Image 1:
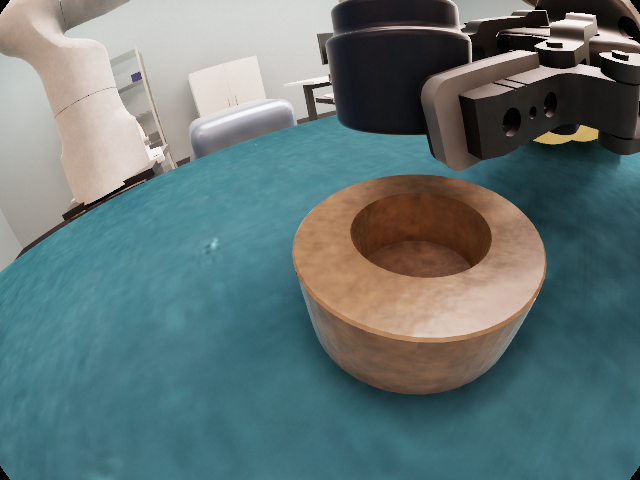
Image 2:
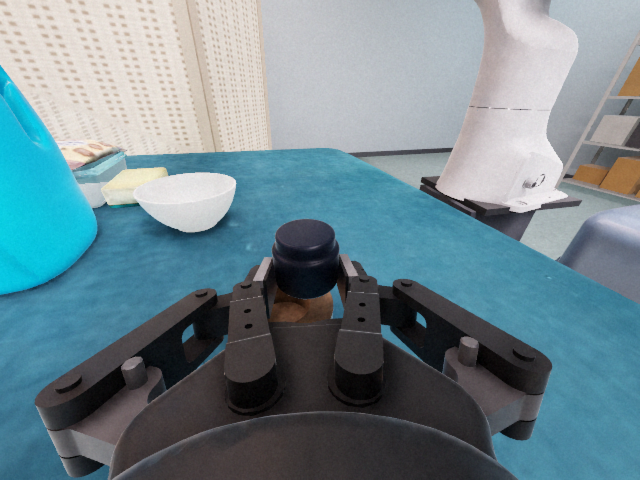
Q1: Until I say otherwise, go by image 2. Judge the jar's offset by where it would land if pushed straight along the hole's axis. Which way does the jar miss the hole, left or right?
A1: right
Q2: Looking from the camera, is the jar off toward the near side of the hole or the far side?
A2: Near side
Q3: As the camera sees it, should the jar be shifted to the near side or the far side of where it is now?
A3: the far side
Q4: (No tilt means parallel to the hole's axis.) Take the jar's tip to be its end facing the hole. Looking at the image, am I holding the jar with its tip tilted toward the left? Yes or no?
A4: No
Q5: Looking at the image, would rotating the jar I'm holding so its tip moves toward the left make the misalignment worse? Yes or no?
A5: No
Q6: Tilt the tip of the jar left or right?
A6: Left
